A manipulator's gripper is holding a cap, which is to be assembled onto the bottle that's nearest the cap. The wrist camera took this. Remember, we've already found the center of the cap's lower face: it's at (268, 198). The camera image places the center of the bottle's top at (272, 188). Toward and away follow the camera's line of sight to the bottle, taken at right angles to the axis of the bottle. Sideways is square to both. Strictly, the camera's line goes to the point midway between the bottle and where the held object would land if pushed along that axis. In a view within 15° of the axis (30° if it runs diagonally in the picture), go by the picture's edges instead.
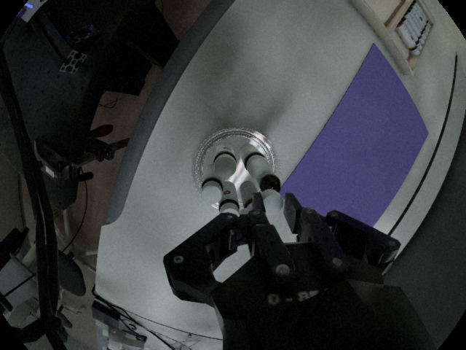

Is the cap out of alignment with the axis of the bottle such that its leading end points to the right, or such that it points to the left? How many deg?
left, 0.9°
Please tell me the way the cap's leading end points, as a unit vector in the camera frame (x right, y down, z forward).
[-0.06, -0.30, 0.95]
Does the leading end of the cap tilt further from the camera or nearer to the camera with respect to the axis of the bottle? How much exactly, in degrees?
further, 0.9°
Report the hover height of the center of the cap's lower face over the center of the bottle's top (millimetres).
20.7 mm
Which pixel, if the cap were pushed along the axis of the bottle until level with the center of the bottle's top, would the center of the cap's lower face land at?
(264, 190)
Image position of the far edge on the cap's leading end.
(273, 206)
